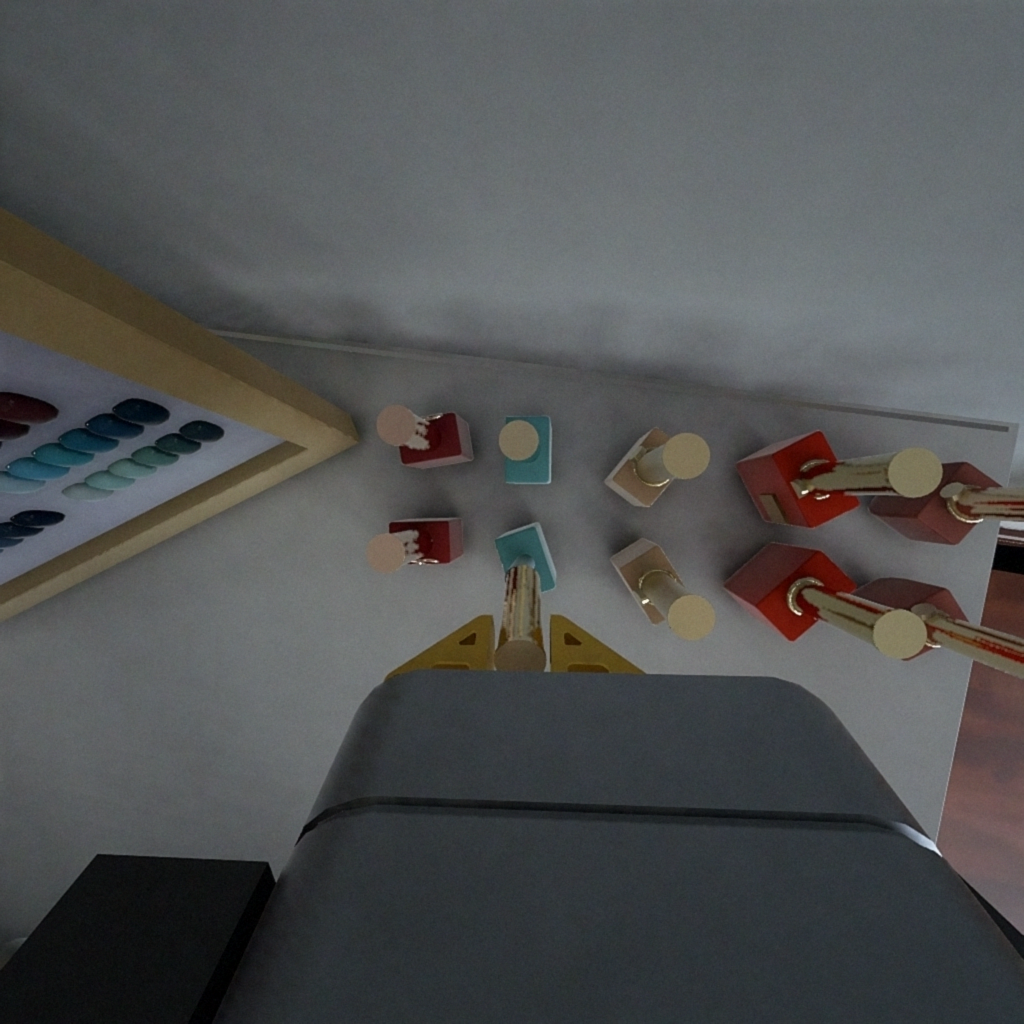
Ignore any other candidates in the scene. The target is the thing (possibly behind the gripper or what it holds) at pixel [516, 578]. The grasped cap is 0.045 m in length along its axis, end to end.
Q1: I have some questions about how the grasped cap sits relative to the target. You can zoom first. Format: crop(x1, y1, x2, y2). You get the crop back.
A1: crop(470, 550, 570, 650)
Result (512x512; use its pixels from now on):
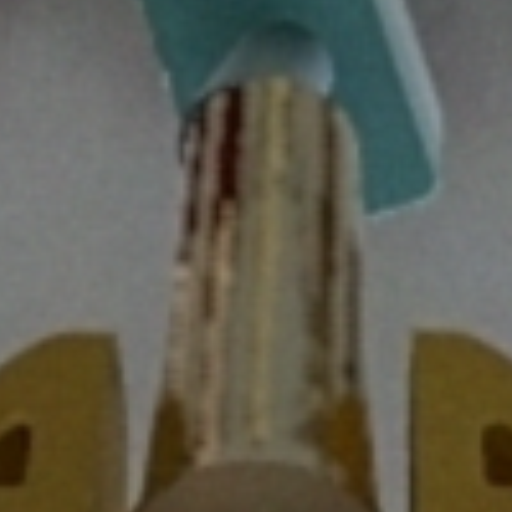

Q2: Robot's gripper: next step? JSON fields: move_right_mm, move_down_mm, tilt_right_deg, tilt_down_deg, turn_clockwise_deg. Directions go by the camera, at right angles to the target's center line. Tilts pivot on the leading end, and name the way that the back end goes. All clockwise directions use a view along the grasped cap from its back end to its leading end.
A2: {"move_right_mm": -2.7, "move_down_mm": 0.2, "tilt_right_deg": -3, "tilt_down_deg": -20, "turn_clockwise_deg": 0}
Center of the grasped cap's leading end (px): (272, 154)
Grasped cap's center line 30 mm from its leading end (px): (262, 407)
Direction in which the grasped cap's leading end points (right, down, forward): [0.04, -0.37, 0.93]
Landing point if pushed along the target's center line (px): (276, 144)
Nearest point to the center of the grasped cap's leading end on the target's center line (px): (234, 156)
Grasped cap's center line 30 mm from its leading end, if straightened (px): (230, 246)
